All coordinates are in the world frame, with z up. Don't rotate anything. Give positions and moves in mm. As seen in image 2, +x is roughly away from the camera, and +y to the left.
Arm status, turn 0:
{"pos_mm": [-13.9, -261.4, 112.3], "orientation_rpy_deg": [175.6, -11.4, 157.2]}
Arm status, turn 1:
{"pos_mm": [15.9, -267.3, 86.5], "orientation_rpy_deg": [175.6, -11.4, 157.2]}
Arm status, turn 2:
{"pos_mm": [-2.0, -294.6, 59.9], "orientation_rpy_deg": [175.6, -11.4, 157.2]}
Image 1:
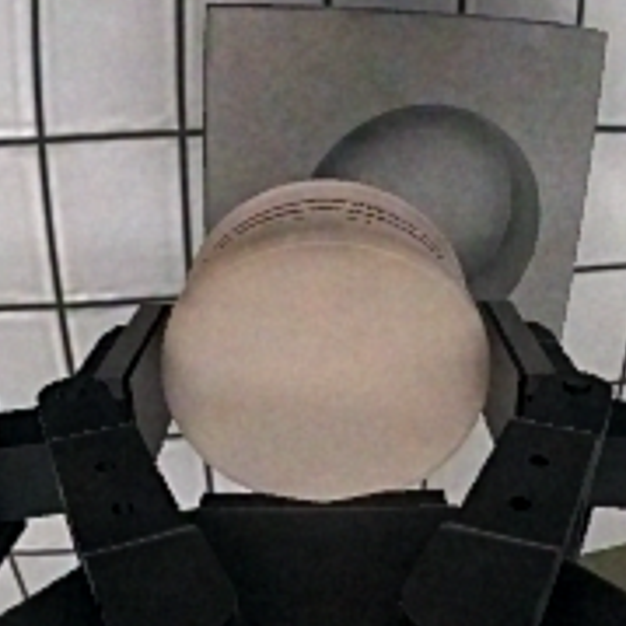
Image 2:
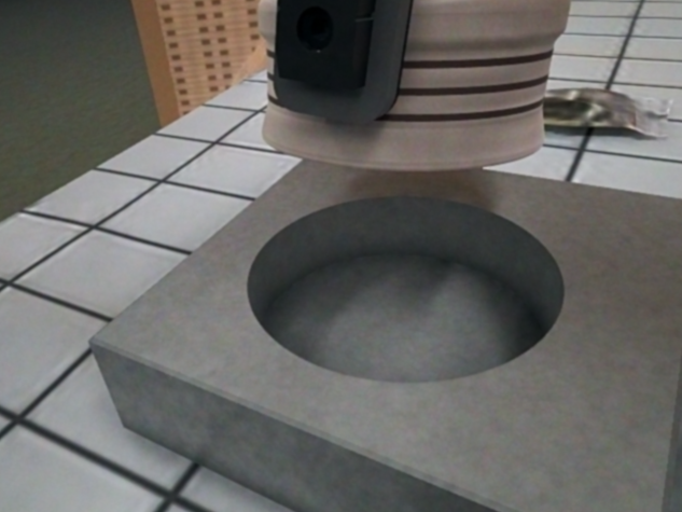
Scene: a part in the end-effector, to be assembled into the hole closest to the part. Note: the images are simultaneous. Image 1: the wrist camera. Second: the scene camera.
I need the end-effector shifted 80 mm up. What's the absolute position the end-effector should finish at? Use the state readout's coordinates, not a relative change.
[-2.0, -294.6, 139.9]
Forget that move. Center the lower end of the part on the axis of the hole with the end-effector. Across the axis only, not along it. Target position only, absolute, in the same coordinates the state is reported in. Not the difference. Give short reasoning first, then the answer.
Now at [-2.0, -294.6, 59.9]
Move by [-30.6, 1.2, 0.0]
x: -2.0 - 30.6 = -32.6
y: -294.6 + 1.2 = -293.4
z: 59.9 + 0.0 = 59.9
Answer: [-32.6, -293.4, 59.9]
